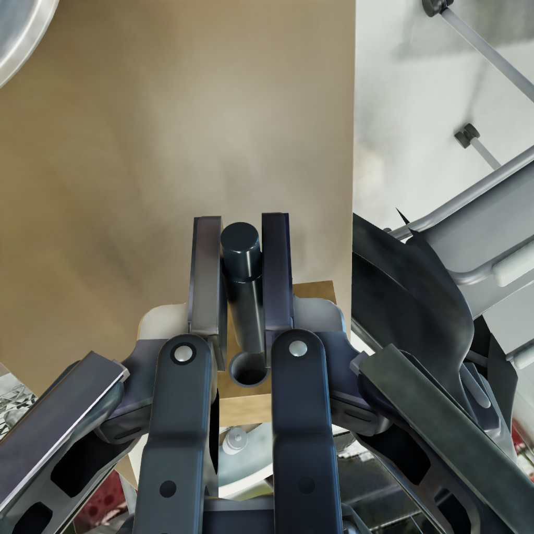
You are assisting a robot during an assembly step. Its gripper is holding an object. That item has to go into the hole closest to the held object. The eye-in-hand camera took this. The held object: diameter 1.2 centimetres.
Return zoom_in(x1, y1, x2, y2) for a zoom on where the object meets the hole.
zoom_in(160, 270, 380, 490)
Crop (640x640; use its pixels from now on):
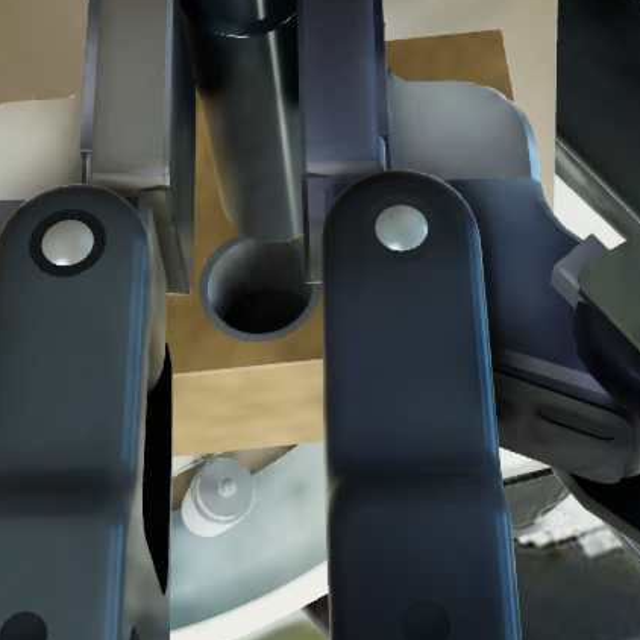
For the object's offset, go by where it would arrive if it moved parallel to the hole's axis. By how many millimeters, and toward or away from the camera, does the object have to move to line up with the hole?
5.3 mm away from the camera.
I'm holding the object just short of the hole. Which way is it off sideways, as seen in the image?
Right.
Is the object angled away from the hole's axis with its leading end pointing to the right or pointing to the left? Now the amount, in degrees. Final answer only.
0.0°
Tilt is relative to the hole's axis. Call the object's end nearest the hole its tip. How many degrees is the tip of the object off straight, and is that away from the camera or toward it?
3.5°, away from the camera
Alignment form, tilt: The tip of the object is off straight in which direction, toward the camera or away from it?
The tip is off straight by 3.5° away from the camera.
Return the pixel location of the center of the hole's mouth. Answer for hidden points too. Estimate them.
(260, 285)
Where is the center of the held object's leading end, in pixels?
(274, 194)
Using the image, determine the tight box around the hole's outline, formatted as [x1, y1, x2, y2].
[207, 238, 313, 333]
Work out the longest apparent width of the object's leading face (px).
108 px
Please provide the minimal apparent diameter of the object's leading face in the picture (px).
96 px
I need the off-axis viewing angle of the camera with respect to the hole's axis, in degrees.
27.7°
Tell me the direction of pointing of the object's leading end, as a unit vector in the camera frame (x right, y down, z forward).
[0.05, 0.56, 0.83]
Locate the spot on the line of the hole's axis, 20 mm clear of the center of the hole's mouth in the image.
(245, 206)
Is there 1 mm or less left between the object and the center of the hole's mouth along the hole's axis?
No
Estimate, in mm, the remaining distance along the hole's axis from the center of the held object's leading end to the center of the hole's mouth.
30.5 mm
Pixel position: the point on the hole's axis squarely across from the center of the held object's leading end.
(237, 160)
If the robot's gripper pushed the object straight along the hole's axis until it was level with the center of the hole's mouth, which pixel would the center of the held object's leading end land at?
(294, 317)
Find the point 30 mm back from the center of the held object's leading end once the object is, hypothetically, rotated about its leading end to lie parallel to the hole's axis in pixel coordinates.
(250, 37)
